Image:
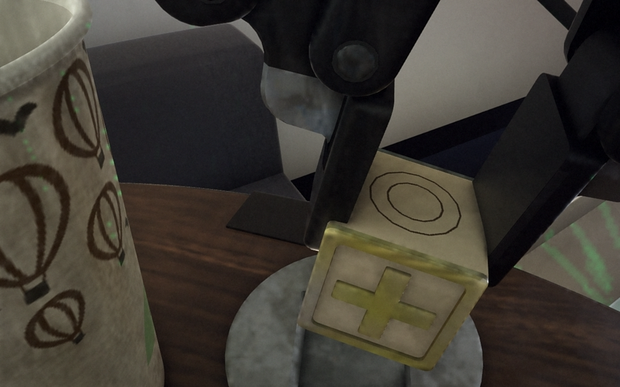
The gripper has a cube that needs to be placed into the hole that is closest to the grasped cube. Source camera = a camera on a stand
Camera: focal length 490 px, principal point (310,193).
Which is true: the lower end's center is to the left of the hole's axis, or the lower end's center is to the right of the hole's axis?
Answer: Right
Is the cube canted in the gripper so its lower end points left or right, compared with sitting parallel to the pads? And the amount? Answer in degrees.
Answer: 0°
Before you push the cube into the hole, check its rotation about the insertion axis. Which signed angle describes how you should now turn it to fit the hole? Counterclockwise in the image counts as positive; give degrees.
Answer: +9°
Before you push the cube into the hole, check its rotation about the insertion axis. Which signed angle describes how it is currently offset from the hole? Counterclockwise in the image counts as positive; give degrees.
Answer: -9°
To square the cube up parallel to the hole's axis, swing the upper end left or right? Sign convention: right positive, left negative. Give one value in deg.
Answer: -16
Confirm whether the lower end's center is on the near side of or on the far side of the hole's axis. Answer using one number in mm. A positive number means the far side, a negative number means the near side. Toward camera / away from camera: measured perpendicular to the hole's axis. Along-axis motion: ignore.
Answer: -11
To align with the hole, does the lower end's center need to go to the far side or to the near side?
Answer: Far side
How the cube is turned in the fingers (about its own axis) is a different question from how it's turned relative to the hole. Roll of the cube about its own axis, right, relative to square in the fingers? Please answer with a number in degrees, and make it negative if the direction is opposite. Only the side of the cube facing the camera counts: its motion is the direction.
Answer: -8
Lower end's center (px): (373,295)
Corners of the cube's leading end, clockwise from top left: (328,232), (437,269), (430,374), (294,326)
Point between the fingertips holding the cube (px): (398,231)
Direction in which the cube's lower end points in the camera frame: [-0.20, 0.76, 0.62]
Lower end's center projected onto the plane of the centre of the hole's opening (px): (372,371)
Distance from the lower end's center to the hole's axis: 12 mm
